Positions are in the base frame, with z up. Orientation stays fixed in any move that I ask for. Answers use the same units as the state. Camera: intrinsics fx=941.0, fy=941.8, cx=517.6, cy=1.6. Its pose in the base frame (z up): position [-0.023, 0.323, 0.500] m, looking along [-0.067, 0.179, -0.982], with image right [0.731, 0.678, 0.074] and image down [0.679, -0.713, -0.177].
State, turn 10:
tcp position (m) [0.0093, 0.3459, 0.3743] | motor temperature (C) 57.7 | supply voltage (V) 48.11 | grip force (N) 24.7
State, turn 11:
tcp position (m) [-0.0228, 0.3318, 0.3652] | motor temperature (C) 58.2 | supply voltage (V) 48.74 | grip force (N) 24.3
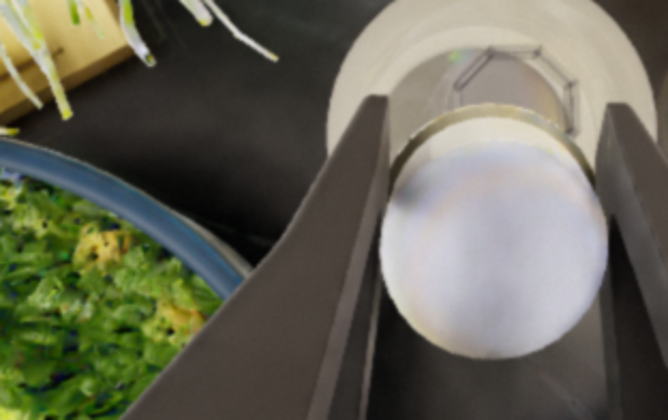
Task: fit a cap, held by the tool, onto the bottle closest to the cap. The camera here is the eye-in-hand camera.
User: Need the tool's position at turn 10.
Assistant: [0.0093, 0.3459, 0.3743]
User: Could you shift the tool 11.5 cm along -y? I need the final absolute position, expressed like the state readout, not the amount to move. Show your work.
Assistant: Now at [-0.0228, 0.3318, 0.3652]
Move by [0.0000, -0.1150, 0.0000]
x: -0.0228 + 0.0000 = -0.0228
y: 0.3318 - 0.1150 = 0.2168
z: 0.3652 + 0.0000 = 0.3652
Answer: [-0.0228, 0.2168, 0.3652]
